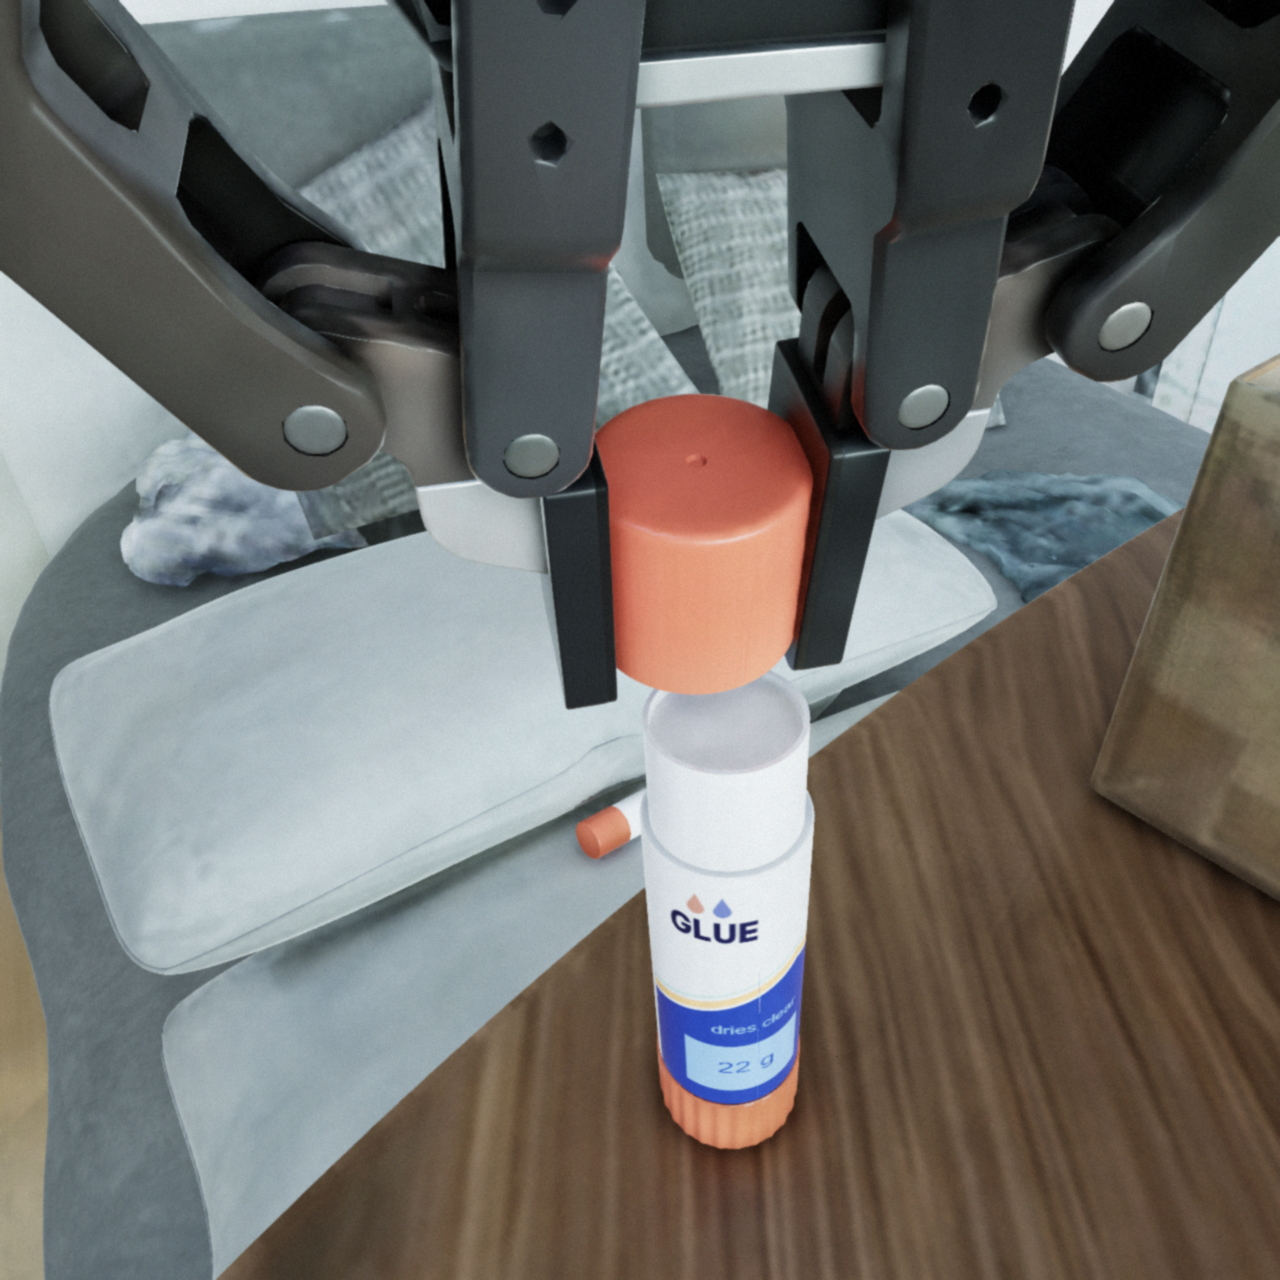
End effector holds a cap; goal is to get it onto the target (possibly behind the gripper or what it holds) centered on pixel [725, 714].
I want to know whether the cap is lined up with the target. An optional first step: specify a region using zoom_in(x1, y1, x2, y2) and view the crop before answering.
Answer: zoom_in(450, 380, 980, 910)
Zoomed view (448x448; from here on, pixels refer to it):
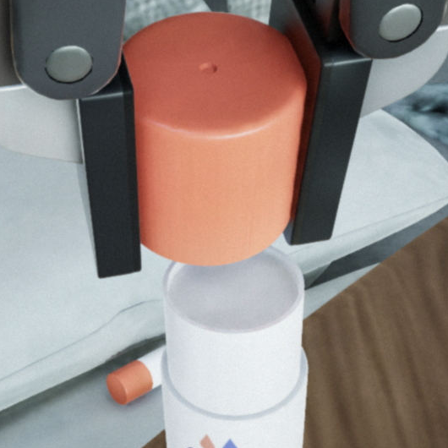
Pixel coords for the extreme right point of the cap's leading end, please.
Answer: (291, 199)
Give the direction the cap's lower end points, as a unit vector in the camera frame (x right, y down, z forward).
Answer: [0.03, 0.66, 0.75]
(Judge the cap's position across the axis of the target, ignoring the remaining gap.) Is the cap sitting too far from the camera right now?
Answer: Yes
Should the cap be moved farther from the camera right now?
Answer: No
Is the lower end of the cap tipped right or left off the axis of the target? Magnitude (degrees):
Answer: left, 2 deg
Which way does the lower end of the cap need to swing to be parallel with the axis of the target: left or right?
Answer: right
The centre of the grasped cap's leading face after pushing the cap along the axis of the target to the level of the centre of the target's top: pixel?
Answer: (207, 269)
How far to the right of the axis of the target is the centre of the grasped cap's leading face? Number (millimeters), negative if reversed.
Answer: -4.1
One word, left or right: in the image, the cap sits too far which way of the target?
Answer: left
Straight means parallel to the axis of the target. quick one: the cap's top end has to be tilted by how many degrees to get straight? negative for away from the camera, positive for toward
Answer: -11°
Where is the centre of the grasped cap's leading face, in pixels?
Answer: (205, 199)
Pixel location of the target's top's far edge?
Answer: (231, 237)
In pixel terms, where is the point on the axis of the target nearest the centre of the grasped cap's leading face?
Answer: (232, 211)
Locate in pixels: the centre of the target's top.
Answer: (232, 282)
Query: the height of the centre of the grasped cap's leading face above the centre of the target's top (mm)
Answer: 14.6 mm
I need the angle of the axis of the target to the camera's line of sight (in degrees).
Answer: 48 deg
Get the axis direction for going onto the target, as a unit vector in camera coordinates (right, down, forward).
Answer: [0.05, 0.79, 0.61]
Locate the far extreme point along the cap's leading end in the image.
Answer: (206, 139)
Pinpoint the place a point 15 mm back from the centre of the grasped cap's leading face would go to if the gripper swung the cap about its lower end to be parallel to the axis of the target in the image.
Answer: (203, 115)
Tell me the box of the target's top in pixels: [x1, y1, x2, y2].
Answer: [162, 237, 304, 333]
